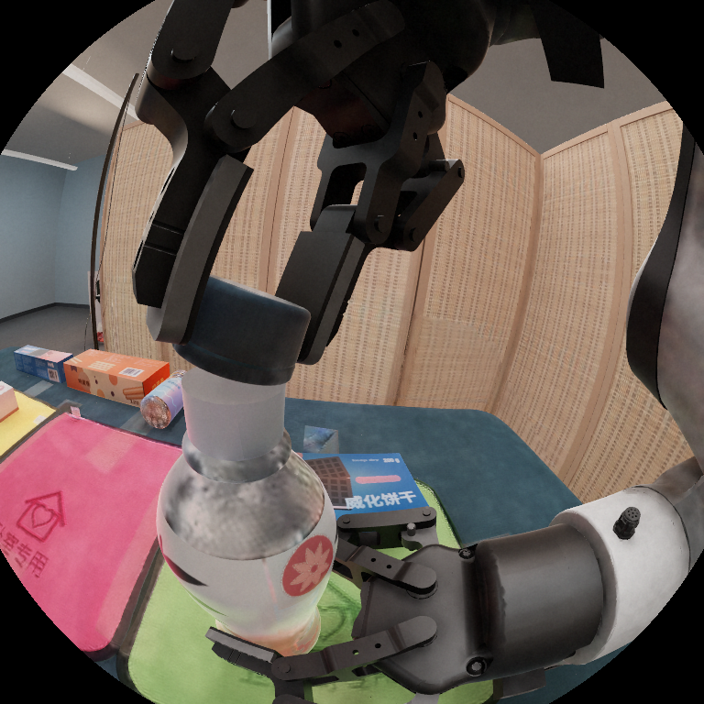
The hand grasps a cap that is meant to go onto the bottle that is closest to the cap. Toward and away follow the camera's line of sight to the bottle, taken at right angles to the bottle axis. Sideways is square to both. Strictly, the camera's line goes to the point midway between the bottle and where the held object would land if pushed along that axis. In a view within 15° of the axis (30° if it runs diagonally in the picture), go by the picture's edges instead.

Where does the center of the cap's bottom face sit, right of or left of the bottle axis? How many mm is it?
left, 0.5 mm

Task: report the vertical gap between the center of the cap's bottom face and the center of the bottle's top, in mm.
4.9 mm

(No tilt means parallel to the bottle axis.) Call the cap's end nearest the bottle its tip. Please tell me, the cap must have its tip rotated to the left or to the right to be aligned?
To the right.

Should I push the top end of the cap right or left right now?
Left

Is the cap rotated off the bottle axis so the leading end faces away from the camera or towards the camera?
towards

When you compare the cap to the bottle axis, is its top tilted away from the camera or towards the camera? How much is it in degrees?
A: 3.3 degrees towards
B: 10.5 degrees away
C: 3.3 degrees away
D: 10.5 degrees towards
C

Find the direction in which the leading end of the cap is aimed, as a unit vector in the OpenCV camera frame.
[-0.37, 0.92, 0.12]

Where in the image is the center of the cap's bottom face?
(231, 358)

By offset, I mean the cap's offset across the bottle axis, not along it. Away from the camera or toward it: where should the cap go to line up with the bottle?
Toward it

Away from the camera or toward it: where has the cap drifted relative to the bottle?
Away from it

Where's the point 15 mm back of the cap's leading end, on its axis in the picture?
(250, 300)

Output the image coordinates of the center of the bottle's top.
(233, 378)

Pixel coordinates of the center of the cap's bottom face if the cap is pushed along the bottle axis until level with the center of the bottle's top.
(231, 375)
